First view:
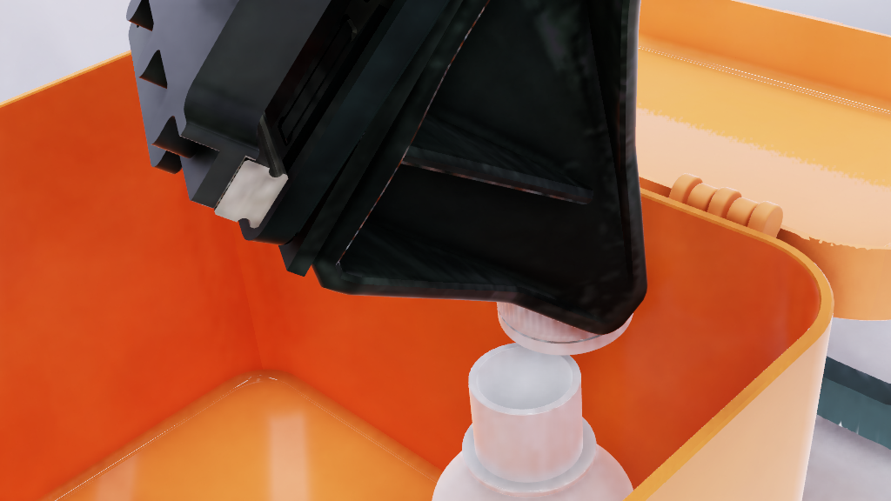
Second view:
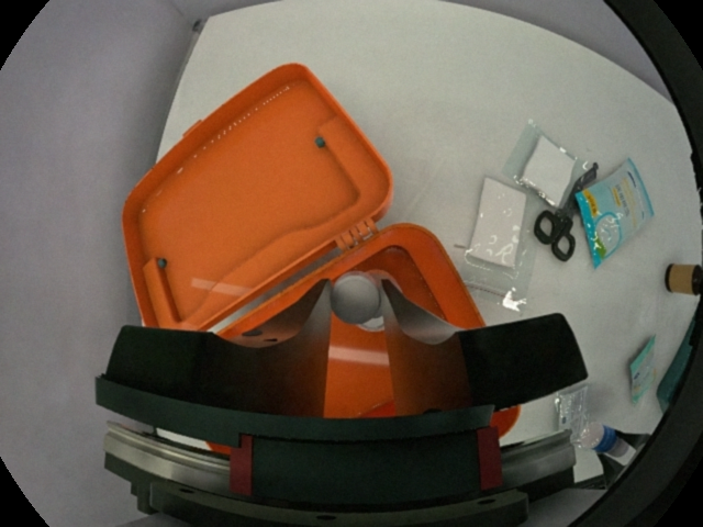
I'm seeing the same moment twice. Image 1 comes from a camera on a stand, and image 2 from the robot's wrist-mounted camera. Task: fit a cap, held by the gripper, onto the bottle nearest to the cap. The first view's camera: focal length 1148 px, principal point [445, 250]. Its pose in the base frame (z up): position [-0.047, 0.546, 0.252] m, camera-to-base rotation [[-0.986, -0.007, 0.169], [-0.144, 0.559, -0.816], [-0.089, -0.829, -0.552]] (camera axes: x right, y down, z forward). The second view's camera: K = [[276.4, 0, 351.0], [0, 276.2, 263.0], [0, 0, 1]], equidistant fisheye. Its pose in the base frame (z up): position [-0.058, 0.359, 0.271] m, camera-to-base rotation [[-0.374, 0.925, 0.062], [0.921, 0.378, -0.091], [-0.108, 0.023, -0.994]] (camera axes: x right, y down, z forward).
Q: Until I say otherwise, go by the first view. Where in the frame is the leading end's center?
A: [565, 309]

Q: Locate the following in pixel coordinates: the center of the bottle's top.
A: [524, 376]

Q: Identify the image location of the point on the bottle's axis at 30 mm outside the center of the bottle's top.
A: [516, 254]

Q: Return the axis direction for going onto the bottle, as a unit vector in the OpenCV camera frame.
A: [0.09, 0.83, 0.55]

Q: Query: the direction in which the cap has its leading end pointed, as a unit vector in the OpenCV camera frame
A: [0.11, 0.79, 0.61]

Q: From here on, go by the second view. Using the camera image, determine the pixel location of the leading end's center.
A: [356, 294]

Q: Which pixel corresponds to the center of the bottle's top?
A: [372, 312]

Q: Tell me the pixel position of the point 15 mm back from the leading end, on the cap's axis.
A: [355, 298]

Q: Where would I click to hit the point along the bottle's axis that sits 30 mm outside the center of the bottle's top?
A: [370, 323]

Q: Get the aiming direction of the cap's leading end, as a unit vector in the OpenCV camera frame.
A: [0.05, -0.06, 1.00]

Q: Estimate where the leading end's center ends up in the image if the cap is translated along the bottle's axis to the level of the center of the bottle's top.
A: [357, 292]

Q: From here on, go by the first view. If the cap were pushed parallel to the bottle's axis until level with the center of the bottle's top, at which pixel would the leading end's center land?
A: [566, 335]

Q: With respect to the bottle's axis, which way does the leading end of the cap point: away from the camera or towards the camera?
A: Away

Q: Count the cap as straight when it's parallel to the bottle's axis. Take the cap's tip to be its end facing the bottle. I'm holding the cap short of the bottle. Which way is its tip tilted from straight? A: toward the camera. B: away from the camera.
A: B

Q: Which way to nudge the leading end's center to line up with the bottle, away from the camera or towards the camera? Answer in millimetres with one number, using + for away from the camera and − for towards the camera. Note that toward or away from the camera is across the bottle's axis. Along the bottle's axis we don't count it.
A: -13

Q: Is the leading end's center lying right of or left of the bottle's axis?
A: Right

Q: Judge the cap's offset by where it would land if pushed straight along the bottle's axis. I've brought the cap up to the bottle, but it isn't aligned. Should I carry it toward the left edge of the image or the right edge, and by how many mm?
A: The left edge, 9 mm

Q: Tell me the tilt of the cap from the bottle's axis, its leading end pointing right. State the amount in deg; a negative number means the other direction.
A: 1.1

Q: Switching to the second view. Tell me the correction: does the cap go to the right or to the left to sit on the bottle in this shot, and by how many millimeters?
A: To the right, 10 millimeters

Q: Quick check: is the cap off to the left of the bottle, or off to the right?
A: It's off to the left.

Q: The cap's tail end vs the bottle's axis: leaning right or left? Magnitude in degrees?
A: Right, 3.6 degrees

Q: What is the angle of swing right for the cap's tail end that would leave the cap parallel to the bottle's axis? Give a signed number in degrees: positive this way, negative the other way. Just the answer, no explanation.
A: -3.6

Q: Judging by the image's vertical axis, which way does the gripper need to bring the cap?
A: Down

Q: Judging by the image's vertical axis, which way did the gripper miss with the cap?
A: Up
